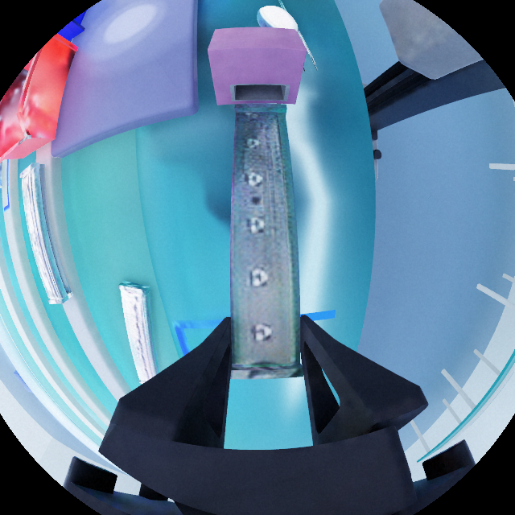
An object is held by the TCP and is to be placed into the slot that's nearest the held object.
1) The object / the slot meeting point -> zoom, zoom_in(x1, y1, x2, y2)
zoom_in(150, 50, 420, 320)
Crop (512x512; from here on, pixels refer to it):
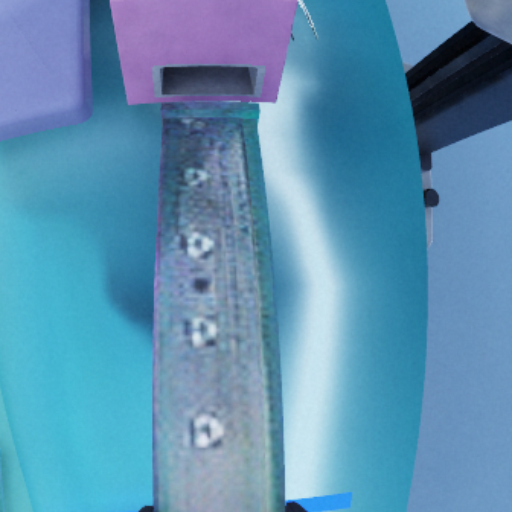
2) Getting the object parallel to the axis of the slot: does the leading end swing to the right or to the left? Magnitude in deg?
1° left
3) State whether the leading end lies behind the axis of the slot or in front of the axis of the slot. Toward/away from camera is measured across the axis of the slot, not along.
behind
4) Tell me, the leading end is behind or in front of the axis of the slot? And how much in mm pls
2.8 mm behind
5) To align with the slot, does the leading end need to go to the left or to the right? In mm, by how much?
0.5 mm right
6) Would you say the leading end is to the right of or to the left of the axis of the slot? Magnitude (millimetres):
0.5 mm left
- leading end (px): [210, 112]
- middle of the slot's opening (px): [208, 80]
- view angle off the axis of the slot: 35°
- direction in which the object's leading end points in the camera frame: [-0.01, -0.99, 0.16]
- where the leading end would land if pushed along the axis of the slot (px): [207, 84]
